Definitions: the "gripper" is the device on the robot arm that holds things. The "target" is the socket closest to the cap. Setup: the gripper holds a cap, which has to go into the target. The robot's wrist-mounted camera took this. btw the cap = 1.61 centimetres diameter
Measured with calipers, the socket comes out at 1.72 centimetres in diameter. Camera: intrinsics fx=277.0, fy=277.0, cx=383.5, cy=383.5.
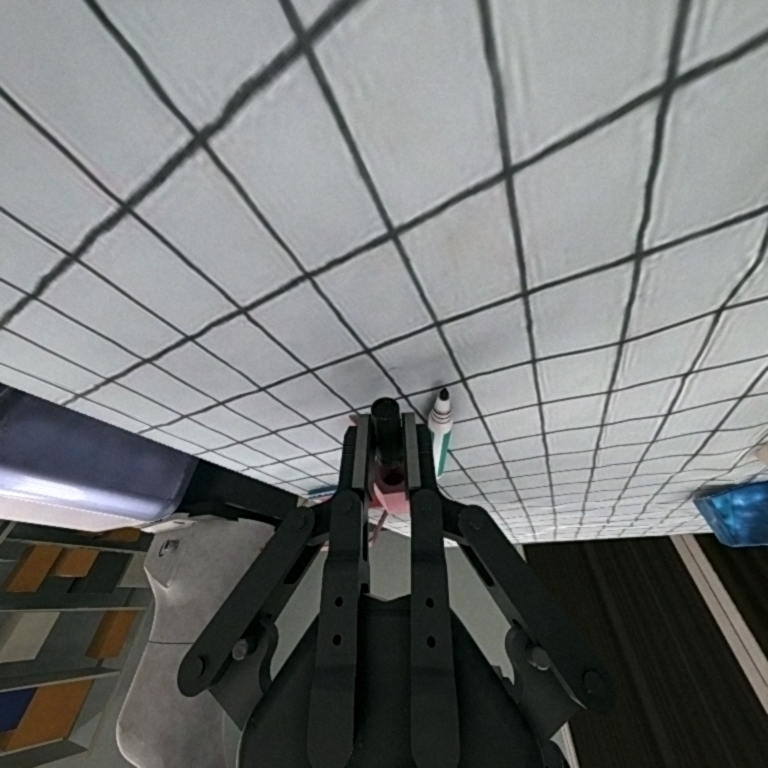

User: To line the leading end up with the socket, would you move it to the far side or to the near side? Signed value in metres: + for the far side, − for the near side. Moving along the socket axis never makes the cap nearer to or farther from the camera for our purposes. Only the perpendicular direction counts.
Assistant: -0.0027
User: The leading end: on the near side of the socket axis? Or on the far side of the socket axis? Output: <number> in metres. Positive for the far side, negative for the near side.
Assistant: +0.0027
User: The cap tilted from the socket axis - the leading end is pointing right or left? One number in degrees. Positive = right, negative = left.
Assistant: -1.9
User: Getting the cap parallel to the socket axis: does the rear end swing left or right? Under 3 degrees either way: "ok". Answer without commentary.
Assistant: ok
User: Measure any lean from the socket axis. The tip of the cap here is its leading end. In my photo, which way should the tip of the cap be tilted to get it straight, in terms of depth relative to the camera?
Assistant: Away from the camera
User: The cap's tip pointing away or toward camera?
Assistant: toward
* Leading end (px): (390, 456)
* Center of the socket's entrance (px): (392, 471)
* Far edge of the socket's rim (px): (390, 458)
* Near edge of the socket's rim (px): (395, 485)
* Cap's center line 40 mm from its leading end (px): (385, 412)
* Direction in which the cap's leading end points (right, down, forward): [0.08, 0.71, 0.70]
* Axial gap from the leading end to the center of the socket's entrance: 0.0165 m
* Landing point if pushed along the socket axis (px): (392, 467)
